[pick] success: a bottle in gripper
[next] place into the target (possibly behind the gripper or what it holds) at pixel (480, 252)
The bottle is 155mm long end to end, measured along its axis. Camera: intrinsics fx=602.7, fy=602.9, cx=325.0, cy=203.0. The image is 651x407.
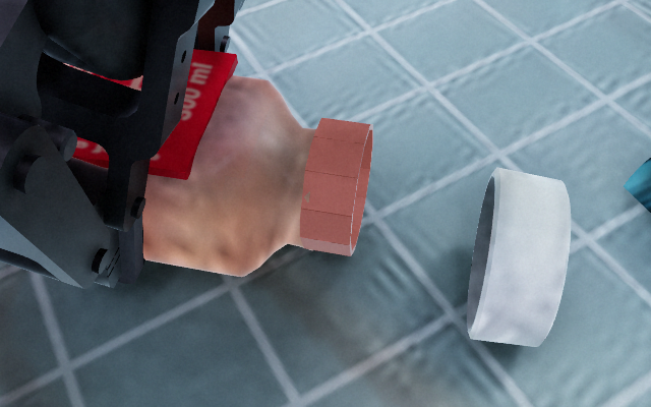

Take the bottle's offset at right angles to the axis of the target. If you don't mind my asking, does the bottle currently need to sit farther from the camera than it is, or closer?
closer

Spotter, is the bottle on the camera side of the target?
No

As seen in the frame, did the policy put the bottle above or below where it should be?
Above

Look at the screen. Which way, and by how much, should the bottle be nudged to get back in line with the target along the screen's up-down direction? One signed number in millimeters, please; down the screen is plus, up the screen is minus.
+11 mm

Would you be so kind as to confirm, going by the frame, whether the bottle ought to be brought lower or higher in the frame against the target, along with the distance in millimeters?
Lower, 11 mm
